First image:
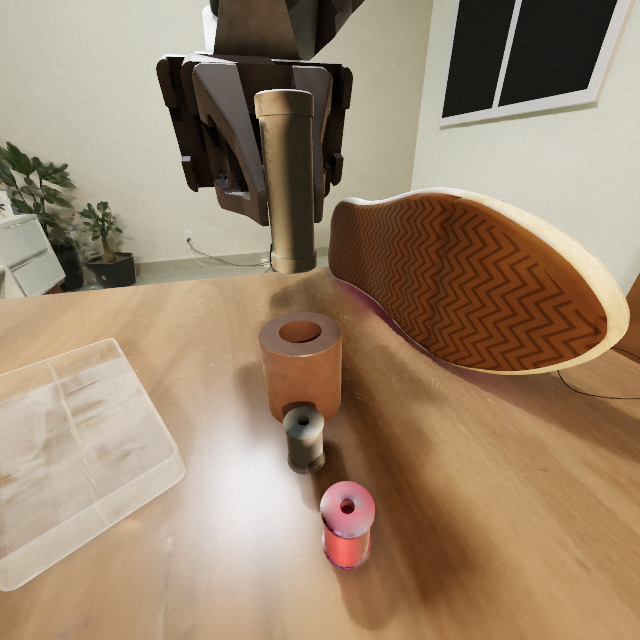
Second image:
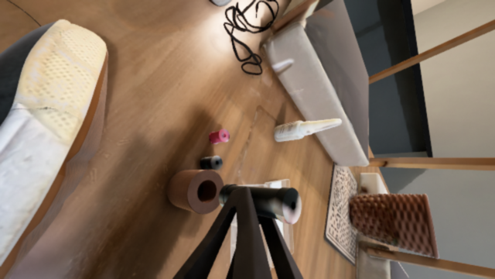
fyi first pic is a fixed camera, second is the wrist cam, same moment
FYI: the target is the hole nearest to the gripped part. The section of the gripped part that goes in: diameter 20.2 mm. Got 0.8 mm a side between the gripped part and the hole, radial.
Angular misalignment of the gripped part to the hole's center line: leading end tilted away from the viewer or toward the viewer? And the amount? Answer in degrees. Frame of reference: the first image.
0 degrees
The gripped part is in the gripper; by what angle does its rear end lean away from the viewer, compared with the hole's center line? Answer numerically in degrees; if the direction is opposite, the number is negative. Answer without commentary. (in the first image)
0
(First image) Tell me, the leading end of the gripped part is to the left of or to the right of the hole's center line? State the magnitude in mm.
0 mm
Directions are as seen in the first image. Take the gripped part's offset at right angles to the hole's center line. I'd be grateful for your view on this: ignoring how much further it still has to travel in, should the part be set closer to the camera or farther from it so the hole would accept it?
closer
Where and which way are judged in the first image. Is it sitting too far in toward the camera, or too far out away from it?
Too far out away from it
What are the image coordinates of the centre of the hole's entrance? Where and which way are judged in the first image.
(300, 331)
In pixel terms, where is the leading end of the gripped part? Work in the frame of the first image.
(294, 266)
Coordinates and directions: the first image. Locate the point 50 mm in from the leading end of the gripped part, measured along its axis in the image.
(286, 136)
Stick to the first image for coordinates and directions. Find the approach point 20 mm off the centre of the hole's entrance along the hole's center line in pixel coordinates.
(297, 295)
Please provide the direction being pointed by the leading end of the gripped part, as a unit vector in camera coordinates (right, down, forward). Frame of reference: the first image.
[0.02, 0.87, 0.50]
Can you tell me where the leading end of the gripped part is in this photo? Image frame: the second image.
(228, 196)
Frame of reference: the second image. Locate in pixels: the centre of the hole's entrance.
(207, 191)
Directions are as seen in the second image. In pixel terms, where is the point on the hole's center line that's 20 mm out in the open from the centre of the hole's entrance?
(219, 192)
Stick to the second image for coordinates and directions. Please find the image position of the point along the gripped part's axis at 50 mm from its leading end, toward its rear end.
(276, 203)
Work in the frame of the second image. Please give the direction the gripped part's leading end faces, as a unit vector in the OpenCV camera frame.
[-0.70, 0.14, 0.70]
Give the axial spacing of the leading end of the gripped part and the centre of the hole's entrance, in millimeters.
34 mm
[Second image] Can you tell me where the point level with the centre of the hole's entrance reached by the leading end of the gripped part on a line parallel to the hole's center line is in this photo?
(206, 193)
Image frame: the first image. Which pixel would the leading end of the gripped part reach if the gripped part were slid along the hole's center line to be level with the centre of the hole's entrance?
(299, 329)
